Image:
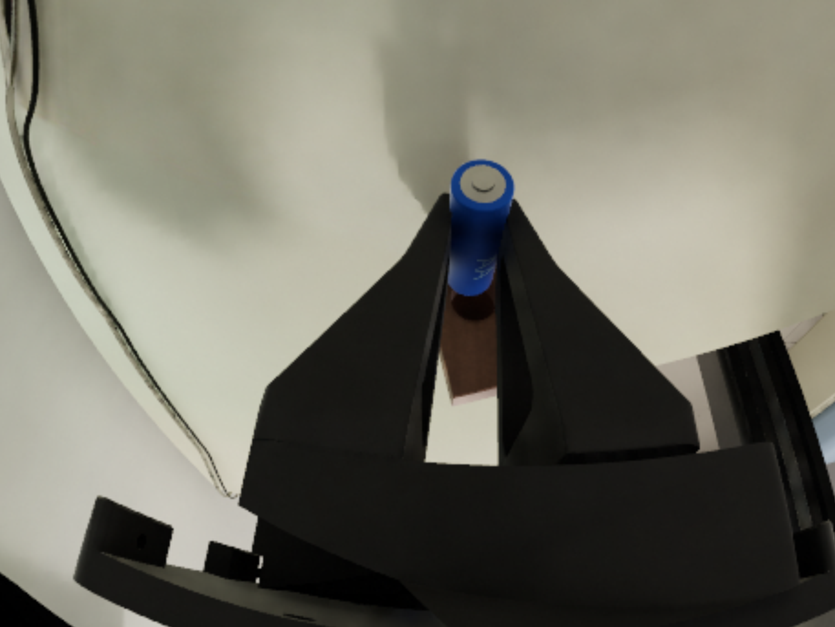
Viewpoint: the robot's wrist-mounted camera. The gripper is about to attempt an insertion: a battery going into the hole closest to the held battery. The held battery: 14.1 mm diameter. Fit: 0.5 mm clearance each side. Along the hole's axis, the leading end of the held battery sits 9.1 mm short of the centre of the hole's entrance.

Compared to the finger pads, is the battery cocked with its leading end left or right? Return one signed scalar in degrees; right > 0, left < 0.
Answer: 0

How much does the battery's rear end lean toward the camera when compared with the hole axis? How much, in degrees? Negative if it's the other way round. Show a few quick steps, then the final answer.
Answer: If it were straight, the battery would be seen about 20° from end-on
It's seen about 24° from end-on
Its rear end leans 24 - 20 = 4° away from the camera, so its leading end points toward the camera
=> -4

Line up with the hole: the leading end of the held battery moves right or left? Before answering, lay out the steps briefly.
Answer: Leading end at (469, 275), hole at (474, 298)
Gap along the axis ≈ 9.1 mm
Pushed straight in, it lands at (467, 285)
Its miss has a component of 8.7 px left
Scale that way ≈ 3.13 px/mm
Offset = 8.7 / 3.13 = 2.8 mm
=> Right

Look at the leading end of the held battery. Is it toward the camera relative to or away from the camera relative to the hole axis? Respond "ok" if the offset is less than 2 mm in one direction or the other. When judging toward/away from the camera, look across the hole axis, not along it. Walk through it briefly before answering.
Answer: Leading end at (469, 275), hole at (474, 298)
Gap along the axis ≈ 9.1 mm
Pushed straight in, it lands at (467, 285)
Its miss has a component of 11.8 px away from the camera
Scale that way ≈ 2.94 px/mm
Offset = 11.8 / 2.94 = 4.0 mm
=> Away
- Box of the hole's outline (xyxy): [450, 276, 498, 320]
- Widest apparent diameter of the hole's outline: 47 px
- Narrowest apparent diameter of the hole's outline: 44 px
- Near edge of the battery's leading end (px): (465, 296)
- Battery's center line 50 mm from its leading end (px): (483, 181)
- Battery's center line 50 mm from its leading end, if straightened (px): (479, 195)
